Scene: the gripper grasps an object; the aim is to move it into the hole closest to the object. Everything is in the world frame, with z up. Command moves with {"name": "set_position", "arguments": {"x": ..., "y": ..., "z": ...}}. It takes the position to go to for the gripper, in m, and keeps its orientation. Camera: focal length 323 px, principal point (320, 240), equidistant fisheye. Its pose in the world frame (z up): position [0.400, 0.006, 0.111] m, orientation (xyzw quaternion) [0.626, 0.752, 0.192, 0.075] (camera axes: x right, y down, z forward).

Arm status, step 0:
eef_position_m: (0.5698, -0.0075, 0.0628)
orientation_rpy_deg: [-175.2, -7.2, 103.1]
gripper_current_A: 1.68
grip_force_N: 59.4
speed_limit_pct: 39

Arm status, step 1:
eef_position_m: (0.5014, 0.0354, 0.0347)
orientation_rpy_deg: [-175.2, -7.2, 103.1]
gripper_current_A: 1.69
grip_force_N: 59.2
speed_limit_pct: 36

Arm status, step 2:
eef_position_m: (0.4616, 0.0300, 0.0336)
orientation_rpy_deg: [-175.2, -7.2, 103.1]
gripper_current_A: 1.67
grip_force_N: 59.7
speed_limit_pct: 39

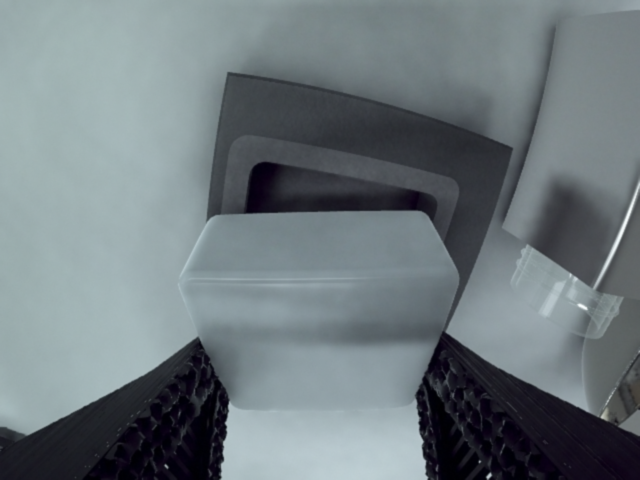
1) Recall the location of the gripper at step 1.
(0.5014, 0.0354, 0.0347)
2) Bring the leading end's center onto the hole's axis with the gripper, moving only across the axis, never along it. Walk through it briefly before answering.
Now at (0.4616, 0.0300, 0.0336)
Move by (-0.0060, 0.0039, 0.0000)
x: 0.4616 - 0.0060 = 0.4556
y: 0.0300 + 0.0039 = 0.0339
z: 0.0336 + 0.0000 = 0.0336
Final answer: {"name": "set_position", "arguments": {"x": 0.4556, "y": 0.0339, "z": 0.0336}}
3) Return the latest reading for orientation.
[-175.2, -7.2, 103.1]
